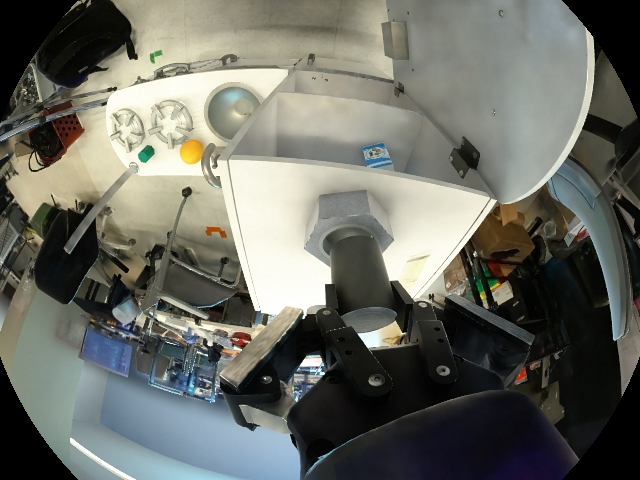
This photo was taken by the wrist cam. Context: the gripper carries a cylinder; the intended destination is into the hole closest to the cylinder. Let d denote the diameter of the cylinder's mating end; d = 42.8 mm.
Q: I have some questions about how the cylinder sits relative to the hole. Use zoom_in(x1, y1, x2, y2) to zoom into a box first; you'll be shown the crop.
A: zoom_in(290, 210, 440, 360)
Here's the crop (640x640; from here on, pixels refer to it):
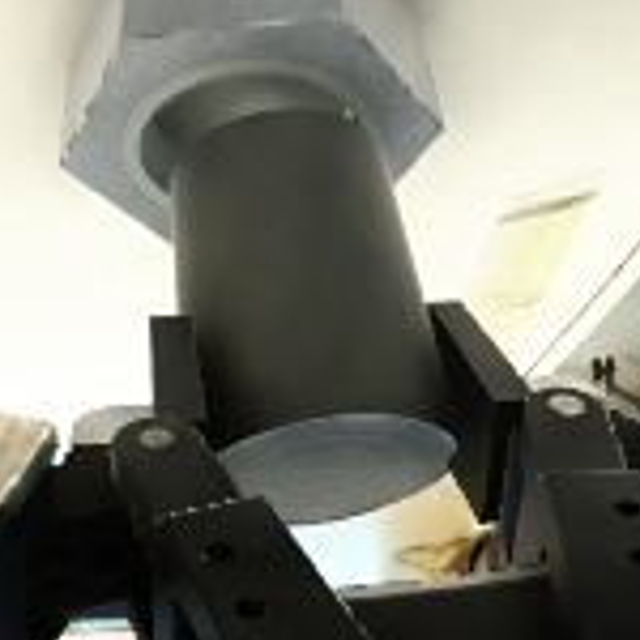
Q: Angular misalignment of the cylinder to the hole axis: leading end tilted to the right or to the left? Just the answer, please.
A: Left
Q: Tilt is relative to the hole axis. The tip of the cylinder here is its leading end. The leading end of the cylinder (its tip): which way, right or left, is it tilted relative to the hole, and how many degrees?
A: Left, 4°
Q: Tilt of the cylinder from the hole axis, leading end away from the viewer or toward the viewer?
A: Away
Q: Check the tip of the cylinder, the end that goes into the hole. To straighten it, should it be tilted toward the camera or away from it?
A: Toward the camera
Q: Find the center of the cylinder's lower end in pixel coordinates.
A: (277, 181)
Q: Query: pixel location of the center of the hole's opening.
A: (250, 150)
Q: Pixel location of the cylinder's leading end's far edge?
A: (281, 245)
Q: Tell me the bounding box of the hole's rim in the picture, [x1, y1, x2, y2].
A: [138, 72, 361, 215]
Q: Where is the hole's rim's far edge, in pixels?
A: (255, 215)
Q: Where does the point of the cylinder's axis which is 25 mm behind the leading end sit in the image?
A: (296, 287)
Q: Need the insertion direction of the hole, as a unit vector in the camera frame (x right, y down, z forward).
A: [0.03, -0.76, 0.65]
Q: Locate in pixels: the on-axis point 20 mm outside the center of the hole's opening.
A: (255, 234)
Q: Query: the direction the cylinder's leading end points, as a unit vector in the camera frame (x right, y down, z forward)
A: [-0.04, -0.72, 0.69]
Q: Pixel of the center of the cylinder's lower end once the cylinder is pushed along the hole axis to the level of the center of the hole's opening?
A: (275, 153)
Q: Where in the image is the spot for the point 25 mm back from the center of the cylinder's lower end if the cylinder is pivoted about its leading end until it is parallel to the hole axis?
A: (286, 291)
